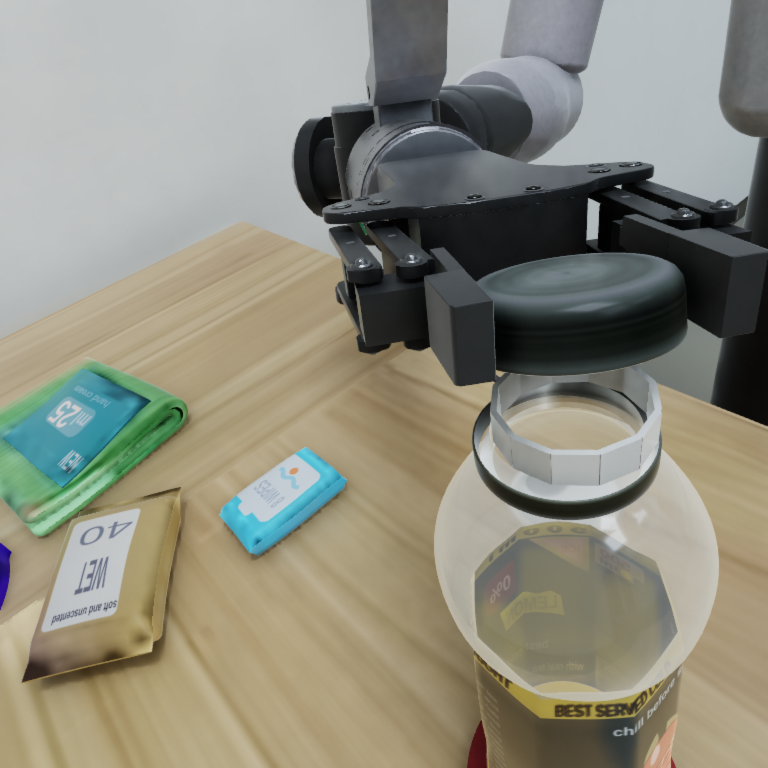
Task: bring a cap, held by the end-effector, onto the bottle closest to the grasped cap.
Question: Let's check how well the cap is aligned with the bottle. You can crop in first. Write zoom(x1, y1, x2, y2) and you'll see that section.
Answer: zoom(458, 180, 768, 490)
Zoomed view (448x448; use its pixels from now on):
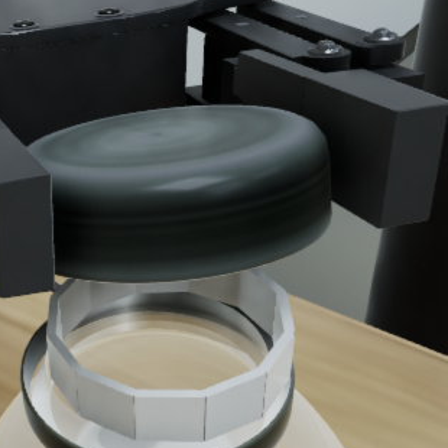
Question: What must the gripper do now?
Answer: Swing the cap's top 4° right and 17° toward the camera, pivoting on its lower end. Move the cap 1 mm away from the camera. Then slide it straight on.
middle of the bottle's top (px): [164, 313]
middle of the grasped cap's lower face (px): [163, 227]
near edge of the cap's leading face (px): [159, 285]
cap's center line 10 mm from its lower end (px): [157, 156]
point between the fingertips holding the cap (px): [214, 199]
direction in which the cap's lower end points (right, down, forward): [0.18, 0.92, 0.35]
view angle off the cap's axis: 71°
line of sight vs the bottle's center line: 49°
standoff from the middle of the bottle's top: 16 mm
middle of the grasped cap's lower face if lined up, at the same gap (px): [164, 225]
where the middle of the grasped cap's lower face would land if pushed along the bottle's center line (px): [163, 316]
